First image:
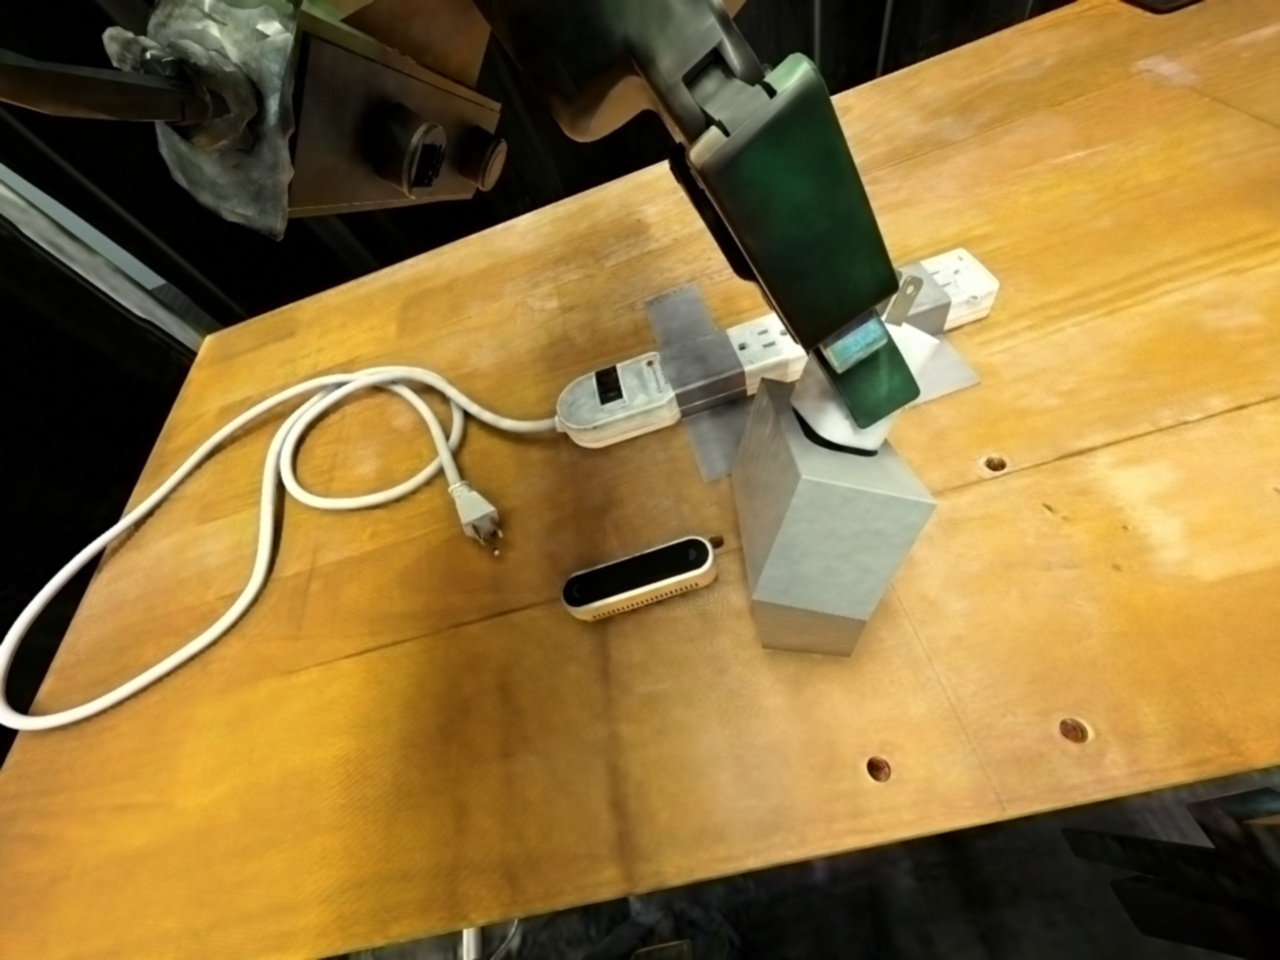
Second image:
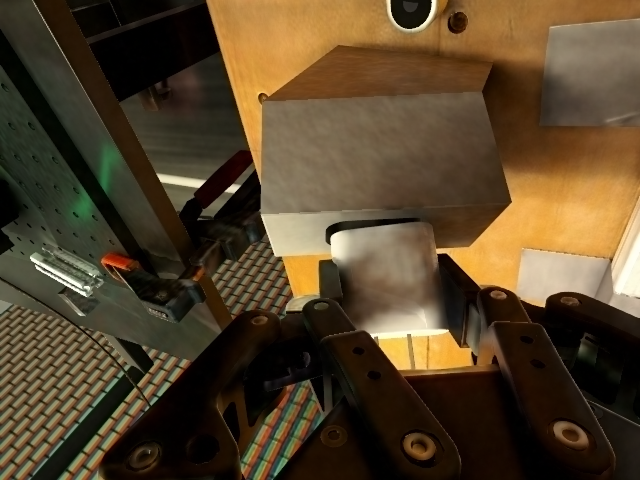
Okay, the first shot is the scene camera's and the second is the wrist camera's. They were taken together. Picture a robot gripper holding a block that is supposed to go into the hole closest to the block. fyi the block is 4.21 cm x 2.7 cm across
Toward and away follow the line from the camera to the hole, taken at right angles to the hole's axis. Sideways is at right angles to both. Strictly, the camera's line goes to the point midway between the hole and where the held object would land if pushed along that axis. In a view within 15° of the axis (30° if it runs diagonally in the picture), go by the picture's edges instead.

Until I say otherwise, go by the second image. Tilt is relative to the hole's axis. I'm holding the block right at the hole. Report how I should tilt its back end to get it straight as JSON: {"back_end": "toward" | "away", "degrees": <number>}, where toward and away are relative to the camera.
{"back_end": "toward", "degrees": 4}

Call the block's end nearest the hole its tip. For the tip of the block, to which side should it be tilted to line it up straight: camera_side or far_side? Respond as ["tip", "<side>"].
["tip", "far_side"]

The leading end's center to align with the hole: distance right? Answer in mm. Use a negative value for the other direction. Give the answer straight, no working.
-2.1

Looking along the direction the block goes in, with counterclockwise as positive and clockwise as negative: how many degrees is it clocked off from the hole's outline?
10°

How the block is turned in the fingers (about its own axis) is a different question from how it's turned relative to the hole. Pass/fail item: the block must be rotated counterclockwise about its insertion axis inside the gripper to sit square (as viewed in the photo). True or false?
False
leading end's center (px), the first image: (831, 422)
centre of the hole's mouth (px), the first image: (832, 428)
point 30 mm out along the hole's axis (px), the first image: (862, 355)
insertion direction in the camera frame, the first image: [-0.17, 0.84, 0.52]
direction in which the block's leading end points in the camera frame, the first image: [-0.24, 0.83, 0.51]
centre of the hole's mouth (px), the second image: (375, 233)
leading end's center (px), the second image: (380, 236)
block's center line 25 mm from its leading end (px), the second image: (387, 294)
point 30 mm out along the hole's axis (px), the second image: (383, 302)
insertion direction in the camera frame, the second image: [-0.05, -0.92, 0.39]
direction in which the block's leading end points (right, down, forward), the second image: [-0.06, -0.95, 0.32]
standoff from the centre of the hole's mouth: 1.5 mm
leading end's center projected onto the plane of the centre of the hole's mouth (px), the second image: (380, 233)
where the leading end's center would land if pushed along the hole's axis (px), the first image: (830, 425)

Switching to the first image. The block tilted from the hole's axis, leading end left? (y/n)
yes

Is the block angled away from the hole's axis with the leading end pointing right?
no
